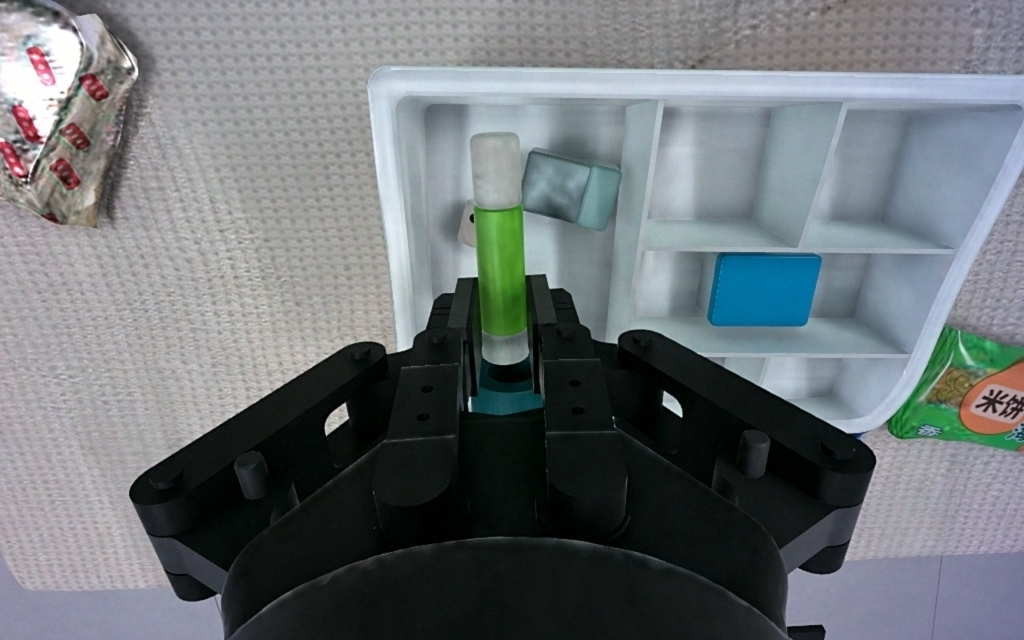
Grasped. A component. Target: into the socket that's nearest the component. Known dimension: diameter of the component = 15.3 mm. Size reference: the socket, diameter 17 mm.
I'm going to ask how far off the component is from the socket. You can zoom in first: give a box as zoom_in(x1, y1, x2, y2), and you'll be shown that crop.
zoom_in(360, 210, 630, 480)
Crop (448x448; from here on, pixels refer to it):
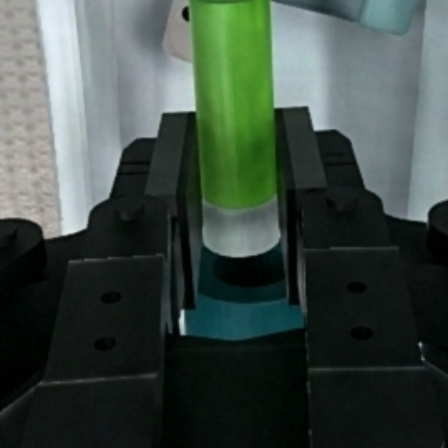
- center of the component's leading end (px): [241, 239]
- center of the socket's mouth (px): [252, 266]
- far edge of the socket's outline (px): [251, 247]
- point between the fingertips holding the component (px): [237, 170]
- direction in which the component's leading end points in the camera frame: [0.04, 0.91, 0.41]
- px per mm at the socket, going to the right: 4.8
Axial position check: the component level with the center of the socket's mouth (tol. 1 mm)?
no
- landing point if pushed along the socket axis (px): [243, 276]
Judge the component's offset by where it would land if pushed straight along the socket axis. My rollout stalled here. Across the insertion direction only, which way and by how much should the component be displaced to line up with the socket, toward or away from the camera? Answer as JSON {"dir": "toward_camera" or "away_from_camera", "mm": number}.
{"dir": "away_from_camera", "mm": 4.0}
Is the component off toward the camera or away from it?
toward
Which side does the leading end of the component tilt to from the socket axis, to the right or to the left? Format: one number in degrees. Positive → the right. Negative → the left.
0
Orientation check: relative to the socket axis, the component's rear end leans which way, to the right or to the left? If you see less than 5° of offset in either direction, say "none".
none
